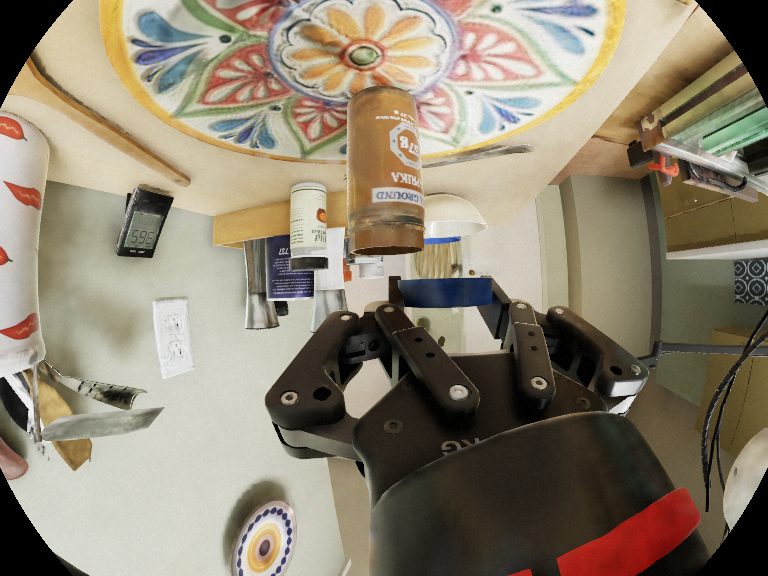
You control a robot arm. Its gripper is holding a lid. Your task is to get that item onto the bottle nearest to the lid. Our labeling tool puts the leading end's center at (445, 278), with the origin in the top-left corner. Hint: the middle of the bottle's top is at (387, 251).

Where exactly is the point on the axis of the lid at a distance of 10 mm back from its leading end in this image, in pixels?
(445, 297)
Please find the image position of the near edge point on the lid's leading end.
(450, 278)
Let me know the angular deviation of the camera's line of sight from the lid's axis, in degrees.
89°
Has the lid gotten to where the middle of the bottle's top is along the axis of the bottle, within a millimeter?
no
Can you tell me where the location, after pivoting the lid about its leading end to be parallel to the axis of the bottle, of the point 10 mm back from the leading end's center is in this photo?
(445, 297)
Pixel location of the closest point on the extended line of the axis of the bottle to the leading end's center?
(388, 281)
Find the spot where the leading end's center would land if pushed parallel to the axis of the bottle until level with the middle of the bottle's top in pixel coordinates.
(443, 246)
